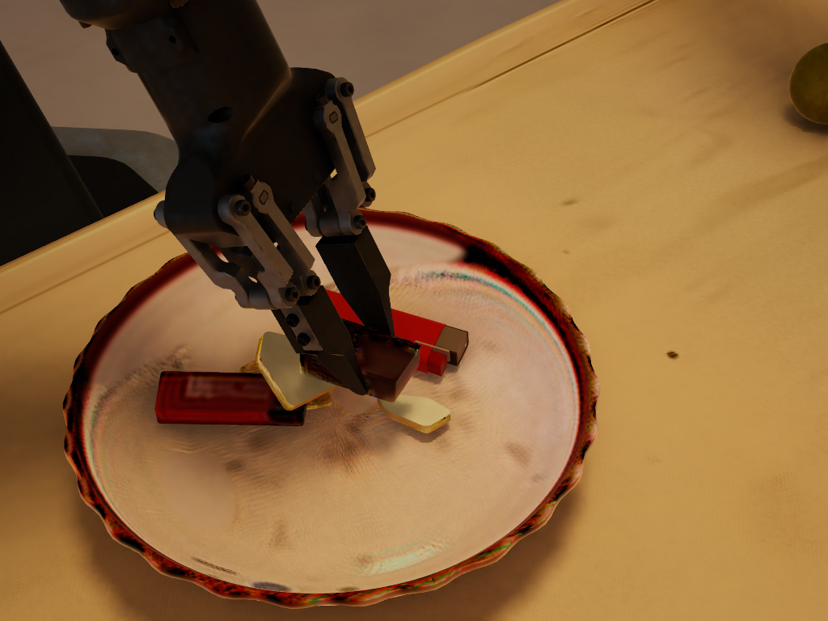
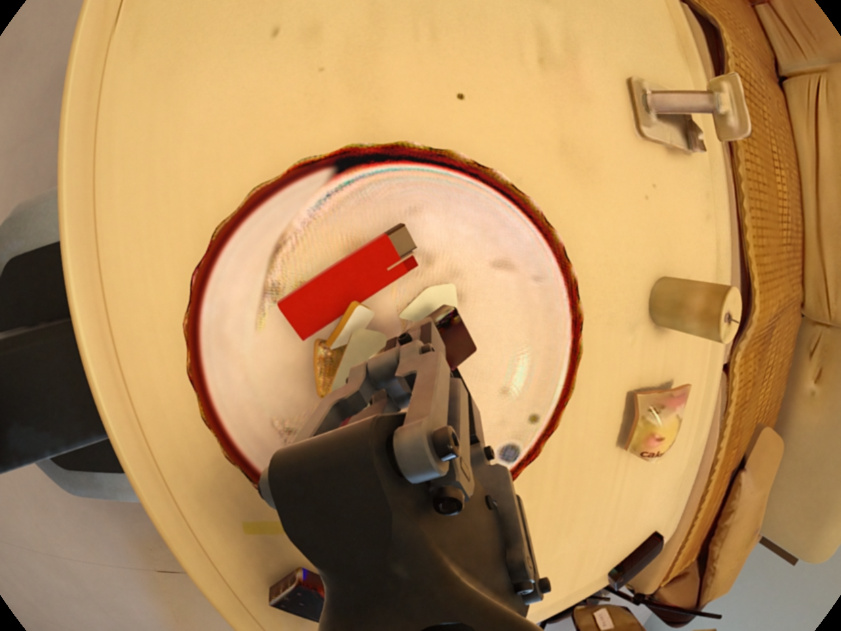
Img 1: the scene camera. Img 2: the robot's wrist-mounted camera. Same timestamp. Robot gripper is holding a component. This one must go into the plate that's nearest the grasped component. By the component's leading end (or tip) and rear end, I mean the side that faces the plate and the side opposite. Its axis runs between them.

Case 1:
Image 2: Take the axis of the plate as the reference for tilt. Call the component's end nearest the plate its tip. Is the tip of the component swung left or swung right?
It's swung left.

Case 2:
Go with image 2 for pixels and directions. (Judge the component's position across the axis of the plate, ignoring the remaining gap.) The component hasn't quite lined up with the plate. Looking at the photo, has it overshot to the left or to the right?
It has overshot to the right.

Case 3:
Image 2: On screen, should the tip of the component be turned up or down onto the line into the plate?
up

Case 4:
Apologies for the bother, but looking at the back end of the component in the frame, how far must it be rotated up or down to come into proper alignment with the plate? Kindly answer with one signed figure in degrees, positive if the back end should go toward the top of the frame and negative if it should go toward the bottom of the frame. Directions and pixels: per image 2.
-2°

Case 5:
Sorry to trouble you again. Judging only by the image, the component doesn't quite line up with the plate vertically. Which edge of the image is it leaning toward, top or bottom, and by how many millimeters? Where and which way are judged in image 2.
Top, 8 mm

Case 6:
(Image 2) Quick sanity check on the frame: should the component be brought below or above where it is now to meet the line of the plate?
Below
